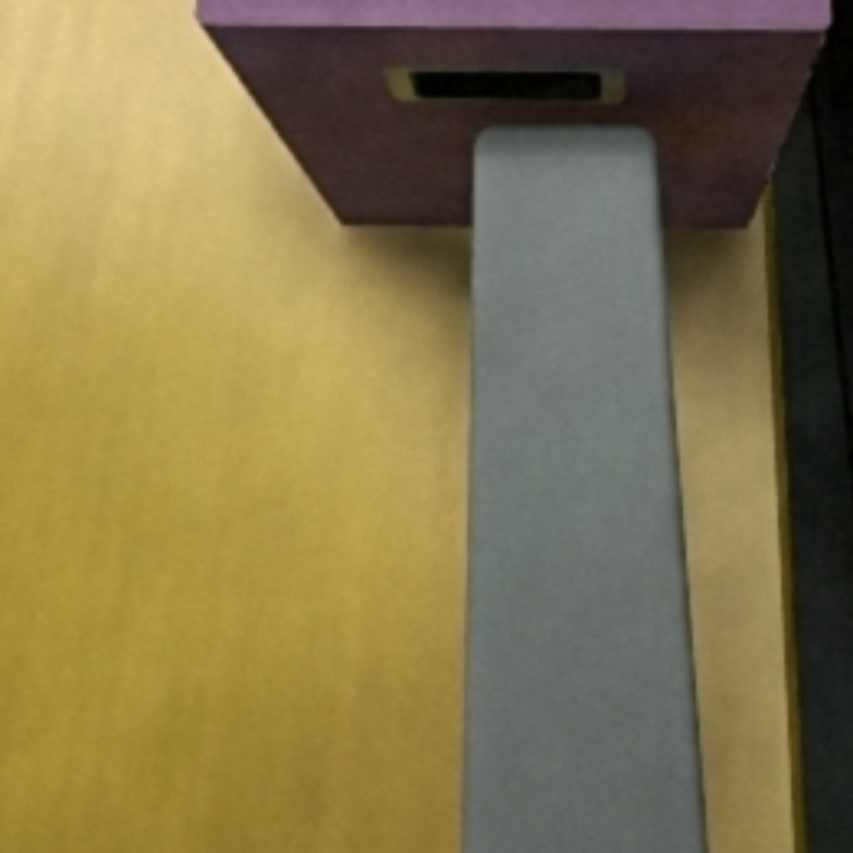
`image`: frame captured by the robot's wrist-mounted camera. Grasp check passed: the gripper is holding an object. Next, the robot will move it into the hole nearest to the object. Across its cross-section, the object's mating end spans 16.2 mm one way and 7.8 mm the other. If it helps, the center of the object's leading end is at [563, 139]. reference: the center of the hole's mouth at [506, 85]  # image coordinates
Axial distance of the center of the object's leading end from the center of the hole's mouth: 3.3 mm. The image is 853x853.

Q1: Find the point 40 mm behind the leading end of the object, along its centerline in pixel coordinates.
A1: [575, 652]
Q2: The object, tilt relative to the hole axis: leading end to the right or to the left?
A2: Left
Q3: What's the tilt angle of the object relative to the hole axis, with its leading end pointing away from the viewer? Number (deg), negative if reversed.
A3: 16.3
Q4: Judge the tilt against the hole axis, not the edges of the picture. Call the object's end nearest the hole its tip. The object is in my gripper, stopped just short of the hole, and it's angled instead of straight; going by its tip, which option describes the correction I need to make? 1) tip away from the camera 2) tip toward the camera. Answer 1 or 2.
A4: 2
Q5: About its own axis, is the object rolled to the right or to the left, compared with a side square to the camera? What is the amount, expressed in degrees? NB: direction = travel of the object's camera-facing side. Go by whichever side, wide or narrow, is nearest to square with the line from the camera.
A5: Left, 3.1 deg
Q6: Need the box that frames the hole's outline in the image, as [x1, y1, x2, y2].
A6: [405, 70, 602, 100]
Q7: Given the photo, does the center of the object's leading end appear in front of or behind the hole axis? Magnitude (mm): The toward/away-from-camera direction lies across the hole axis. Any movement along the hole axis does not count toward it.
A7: Behind, 5.1 mm
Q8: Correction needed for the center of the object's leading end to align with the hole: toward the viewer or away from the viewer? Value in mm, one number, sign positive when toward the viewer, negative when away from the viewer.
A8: 5.1
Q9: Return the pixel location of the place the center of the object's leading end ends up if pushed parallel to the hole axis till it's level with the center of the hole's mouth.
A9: [564, 102]
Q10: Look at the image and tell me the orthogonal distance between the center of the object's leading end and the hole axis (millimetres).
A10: 7.4 mm
